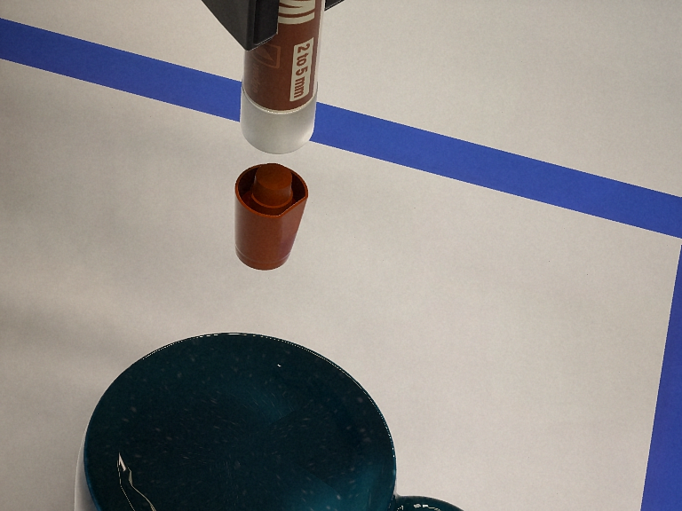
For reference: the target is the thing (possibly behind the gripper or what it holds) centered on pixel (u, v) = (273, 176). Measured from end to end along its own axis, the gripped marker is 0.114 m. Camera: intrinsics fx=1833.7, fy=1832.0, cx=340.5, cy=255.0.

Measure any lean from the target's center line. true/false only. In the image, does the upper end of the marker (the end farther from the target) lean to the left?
true
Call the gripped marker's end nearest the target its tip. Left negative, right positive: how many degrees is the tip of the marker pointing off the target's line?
2.9°
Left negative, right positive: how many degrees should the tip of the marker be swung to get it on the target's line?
-2.9°
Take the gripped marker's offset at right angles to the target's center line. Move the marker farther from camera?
Yes
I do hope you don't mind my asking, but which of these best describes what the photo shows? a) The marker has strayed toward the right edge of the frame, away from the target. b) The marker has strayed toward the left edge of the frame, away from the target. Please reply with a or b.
b
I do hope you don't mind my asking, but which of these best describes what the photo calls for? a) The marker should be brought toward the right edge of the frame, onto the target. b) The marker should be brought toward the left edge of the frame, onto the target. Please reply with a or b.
a
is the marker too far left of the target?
yes
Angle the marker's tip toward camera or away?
toward
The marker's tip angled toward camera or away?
away
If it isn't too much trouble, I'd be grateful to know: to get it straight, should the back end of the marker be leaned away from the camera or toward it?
Away
